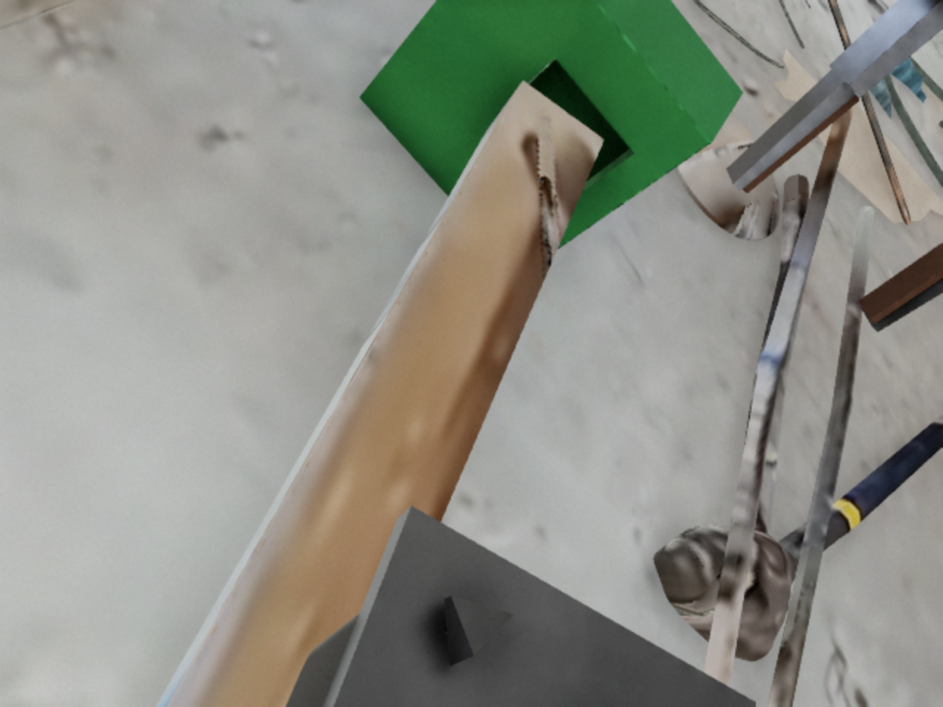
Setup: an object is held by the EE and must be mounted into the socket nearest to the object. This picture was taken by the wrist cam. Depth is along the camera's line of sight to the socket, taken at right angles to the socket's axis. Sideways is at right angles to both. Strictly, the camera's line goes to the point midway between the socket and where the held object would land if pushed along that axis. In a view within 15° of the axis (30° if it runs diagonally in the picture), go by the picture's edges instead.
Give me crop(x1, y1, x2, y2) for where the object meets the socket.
crop(170, 0, 680, 510)
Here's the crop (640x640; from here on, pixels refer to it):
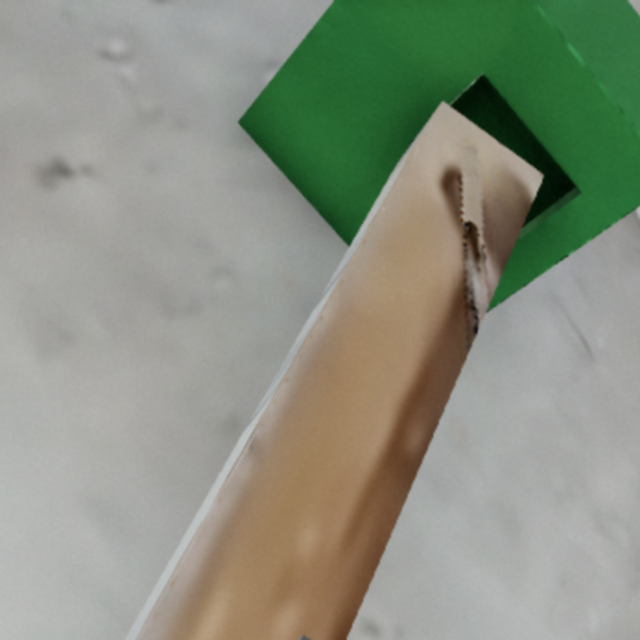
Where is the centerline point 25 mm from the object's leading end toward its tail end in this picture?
[429, 240]
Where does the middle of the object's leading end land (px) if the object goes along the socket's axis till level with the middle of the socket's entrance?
[480, 157]
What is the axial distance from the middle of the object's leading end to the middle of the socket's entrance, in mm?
5
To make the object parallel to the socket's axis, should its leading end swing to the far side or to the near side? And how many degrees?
5° to the far side
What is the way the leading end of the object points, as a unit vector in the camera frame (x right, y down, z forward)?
[0.38, -0.73, 0.56]
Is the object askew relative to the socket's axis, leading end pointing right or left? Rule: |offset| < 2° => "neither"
Left
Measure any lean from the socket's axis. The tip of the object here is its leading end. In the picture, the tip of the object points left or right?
left
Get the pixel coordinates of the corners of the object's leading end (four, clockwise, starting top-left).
[444, 98], [544, 175], [493, 230], [399, 160]
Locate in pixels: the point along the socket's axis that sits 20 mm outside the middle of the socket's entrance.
[453, 208]
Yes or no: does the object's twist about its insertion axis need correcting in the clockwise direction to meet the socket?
Yes
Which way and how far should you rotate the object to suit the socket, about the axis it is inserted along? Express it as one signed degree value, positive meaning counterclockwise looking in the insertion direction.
-8°
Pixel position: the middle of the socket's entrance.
[491, 168]
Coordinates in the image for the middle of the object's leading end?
[470, 167]
